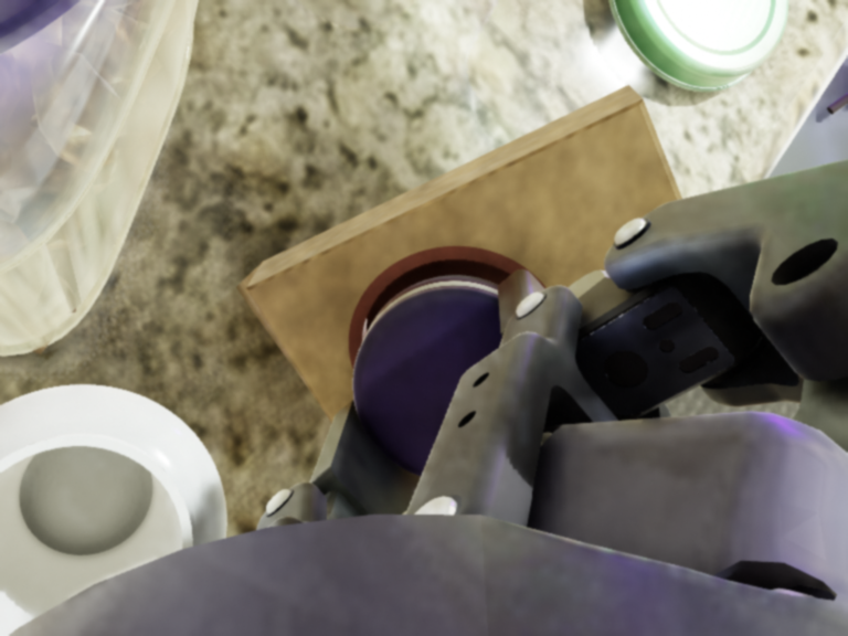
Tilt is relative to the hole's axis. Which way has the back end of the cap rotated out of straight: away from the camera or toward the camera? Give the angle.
Toward the camera, 10°
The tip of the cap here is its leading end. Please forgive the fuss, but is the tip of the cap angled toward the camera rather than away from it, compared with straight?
No
